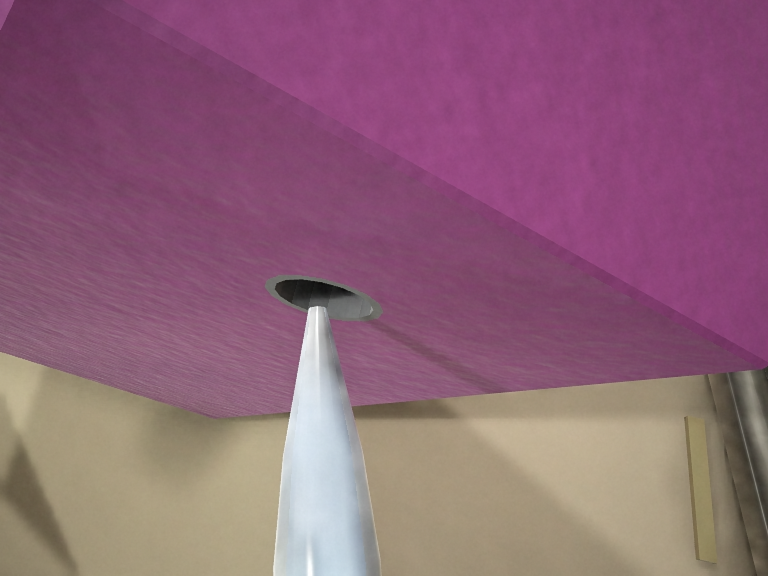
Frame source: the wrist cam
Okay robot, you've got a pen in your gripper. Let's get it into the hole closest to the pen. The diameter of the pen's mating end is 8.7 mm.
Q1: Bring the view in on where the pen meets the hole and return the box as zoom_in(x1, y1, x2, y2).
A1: zoom_in(50, 126, 500, 576)
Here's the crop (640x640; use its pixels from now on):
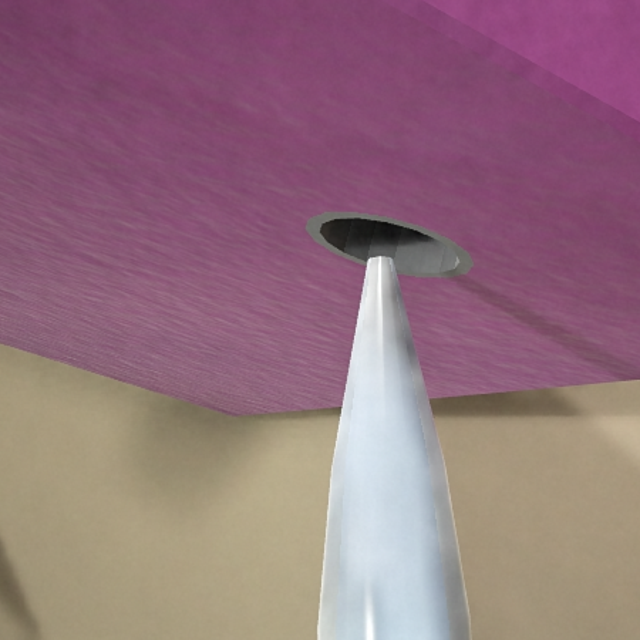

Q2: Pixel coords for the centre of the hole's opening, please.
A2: (389, 246)

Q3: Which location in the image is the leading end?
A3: (380, 260)

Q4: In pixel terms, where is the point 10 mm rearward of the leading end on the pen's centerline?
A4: (386, 416)

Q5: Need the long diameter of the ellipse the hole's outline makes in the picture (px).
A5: 142 px

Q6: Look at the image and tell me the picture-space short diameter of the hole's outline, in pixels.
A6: 44 px

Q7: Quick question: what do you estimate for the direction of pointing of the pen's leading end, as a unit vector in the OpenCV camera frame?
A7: [-0.06, -0.95, 0.30]

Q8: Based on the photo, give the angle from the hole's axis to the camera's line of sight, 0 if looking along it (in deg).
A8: 72.1°

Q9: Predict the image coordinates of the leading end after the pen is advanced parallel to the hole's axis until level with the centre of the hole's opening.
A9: (386, 235)

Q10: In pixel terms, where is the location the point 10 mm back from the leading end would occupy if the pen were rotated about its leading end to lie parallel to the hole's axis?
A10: (341, 412)

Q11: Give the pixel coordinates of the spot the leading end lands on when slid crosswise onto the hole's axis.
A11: (383, 270)

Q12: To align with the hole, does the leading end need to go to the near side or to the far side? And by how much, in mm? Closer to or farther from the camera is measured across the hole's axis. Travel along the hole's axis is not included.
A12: Far side, 2.1 mm

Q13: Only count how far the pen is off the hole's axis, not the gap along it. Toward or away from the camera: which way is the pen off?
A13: Toward the camera
